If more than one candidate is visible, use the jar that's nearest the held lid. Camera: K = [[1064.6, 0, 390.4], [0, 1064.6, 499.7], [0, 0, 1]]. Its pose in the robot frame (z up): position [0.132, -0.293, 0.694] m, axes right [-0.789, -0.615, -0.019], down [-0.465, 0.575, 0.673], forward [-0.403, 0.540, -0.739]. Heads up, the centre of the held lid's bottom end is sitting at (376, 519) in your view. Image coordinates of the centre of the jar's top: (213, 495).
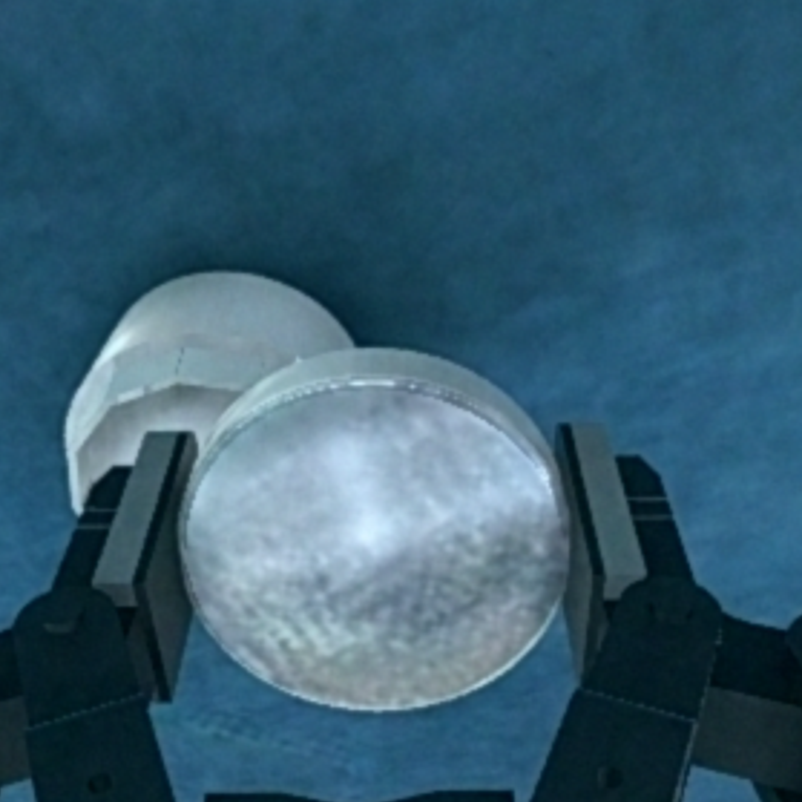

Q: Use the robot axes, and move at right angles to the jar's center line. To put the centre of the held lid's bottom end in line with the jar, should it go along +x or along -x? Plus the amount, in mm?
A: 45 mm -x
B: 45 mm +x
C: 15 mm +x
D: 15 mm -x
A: C

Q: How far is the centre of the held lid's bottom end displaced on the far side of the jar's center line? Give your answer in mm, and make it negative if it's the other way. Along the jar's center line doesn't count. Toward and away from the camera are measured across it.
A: -16

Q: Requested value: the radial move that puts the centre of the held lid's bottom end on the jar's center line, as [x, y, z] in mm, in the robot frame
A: [15.4, 26.9, 0.0]

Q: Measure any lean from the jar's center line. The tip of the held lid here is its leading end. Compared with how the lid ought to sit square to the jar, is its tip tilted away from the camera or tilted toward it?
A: Away from the camera

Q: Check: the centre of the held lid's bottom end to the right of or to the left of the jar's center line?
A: right

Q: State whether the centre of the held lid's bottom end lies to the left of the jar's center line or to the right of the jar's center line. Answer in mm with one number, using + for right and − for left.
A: 26

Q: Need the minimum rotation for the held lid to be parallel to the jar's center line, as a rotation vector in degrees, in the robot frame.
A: [-10, -8, 0]

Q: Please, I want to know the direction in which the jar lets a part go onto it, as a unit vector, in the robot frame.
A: [0.00, 0.00, -1.00]

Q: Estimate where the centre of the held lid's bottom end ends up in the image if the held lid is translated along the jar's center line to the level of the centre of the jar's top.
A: (379, 444)

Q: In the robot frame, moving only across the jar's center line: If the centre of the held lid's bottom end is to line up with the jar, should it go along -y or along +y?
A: +y

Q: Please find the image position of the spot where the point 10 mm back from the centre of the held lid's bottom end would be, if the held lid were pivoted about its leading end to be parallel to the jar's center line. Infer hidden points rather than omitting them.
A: (374, 567)
